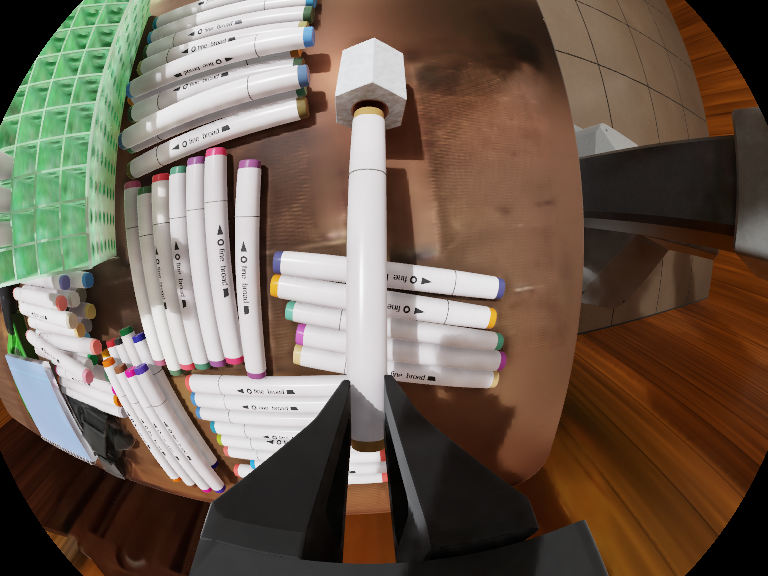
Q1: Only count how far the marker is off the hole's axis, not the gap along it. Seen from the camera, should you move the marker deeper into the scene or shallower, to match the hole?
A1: Deeper

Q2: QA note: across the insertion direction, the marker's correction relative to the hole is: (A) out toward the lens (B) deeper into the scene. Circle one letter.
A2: B

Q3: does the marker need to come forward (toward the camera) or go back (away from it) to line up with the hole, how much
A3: back, 3.5 mm

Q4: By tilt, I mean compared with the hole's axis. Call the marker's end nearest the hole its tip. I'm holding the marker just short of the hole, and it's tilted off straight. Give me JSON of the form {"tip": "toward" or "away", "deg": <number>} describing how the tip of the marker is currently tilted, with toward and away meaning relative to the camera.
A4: {"tip": "toward", "deg": 6}

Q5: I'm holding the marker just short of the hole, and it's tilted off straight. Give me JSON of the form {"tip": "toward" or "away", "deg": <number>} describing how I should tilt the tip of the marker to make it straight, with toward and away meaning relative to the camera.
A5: {"tip": "away", "deg": 6}

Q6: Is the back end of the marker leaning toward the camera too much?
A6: No
